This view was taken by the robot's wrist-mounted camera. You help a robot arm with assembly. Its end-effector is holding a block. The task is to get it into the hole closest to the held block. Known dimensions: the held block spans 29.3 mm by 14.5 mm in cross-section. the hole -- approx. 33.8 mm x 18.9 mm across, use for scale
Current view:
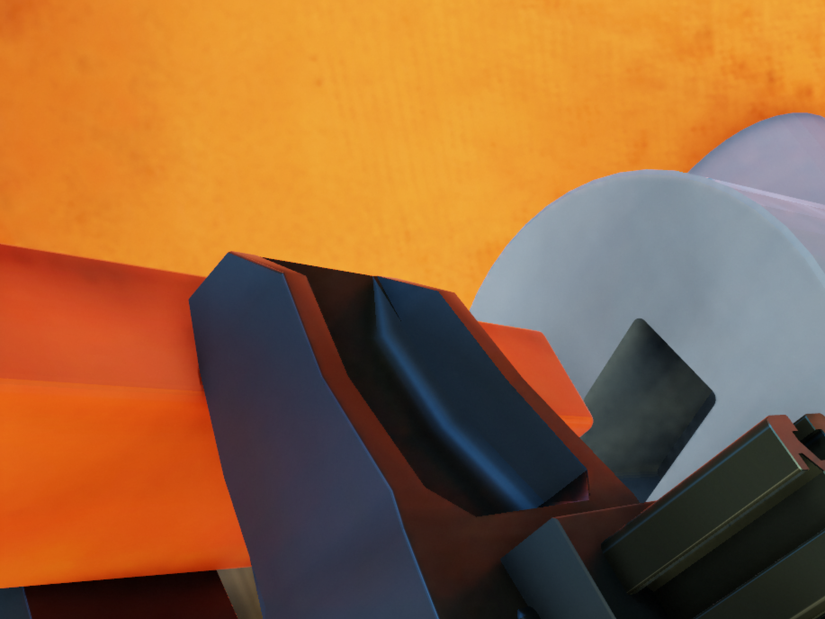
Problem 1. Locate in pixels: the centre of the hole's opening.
(618, 441)
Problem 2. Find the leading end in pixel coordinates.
(493, 443)
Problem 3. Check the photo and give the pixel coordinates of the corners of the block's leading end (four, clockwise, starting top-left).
(400, 460), (544, 327), (601, 423), (444, 553)
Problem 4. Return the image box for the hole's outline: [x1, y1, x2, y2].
[532, 313, 719, 566]
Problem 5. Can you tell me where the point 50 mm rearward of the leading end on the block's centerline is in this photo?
(161, 433)
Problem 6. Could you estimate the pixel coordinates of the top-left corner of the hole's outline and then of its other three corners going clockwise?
(638, 313), (719, 397), (599, 566), (532, 478)
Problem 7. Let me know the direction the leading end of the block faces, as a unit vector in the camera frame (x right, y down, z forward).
[0.64, 0.11, 0.76]
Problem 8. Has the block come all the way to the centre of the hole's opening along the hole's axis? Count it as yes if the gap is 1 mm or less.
no
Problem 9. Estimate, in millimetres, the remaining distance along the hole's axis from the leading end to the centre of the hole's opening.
31 mm
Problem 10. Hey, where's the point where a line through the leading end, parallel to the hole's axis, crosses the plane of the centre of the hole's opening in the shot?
(649, 439)
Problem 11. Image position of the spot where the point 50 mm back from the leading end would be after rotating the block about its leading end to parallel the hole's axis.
(117, 451)
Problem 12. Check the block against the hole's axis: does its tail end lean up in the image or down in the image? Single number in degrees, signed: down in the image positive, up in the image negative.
-1.8
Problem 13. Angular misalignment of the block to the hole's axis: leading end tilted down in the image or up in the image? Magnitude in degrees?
down, 1.8°
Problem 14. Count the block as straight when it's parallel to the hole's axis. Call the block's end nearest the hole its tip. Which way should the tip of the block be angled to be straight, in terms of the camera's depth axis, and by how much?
Toward the camera, 9.1°
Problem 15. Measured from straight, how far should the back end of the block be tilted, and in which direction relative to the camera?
9.1°, away from the camera
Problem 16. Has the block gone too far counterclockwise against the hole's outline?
No
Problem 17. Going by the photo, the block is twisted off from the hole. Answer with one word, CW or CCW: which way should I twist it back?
CCW
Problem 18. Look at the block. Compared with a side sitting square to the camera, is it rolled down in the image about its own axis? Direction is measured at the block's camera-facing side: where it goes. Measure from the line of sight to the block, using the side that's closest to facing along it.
no
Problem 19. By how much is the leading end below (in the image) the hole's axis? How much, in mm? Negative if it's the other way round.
0
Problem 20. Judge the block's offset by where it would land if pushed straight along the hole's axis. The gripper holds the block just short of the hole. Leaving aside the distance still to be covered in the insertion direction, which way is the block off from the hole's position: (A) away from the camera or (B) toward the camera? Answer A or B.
B
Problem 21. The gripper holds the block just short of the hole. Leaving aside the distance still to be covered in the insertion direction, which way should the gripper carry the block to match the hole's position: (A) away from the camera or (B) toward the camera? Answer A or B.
A
